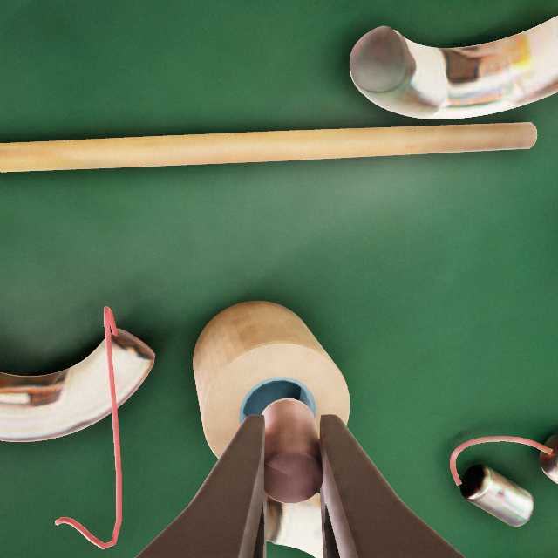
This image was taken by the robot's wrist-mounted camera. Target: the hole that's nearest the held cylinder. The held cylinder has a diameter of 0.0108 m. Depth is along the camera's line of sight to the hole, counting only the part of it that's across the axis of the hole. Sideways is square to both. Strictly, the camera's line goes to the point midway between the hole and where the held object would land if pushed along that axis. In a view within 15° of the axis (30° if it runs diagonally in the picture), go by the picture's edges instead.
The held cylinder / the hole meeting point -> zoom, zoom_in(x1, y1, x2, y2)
zoom_in(200, 320, 420, 540)
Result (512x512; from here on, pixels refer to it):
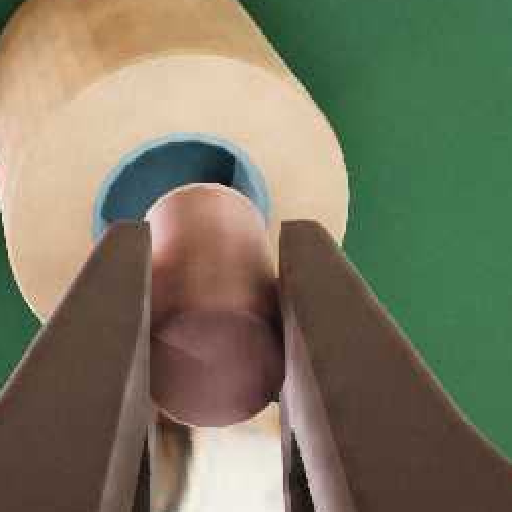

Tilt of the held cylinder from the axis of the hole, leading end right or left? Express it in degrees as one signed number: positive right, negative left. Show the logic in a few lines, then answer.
Leading end at (202, 237)
10 mm back along its center line: (208, 300)
If it were straight, that would be at (228, 295)
The difference has a component of 20.9 px left
At about 13.11 px/mm, that's 20.9 / 13.11 = 1.6 mm
Its back end leans asin(1.6 / 10) = 9° that way, so its leading end points right
Final answer: 9

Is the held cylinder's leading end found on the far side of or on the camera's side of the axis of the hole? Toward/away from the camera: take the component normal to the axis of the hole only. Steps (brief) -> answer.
Leading end at (202, 237), hole at (181, 218)
Gap along the axis ≈ 10.5 mm
Pushed straight in, it lands at (179, 185)
Its miss has a component of 30.4 px towards the camera
Scale that way ≈ 10.13 px/mm
Offset = 30.4 / 10.13 = 3.0 mm
Final answer: camera's side

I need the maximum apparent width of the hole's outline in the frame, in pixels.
166

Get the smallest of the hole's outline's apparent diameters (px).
148

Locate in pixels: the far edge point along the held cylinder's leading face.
(226, 292)

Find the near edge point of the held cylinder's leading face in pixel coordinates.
(178, 182)

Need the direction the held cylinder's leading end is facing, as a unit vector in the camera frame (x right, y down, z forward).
[-0.03, -0.27, 0.96]
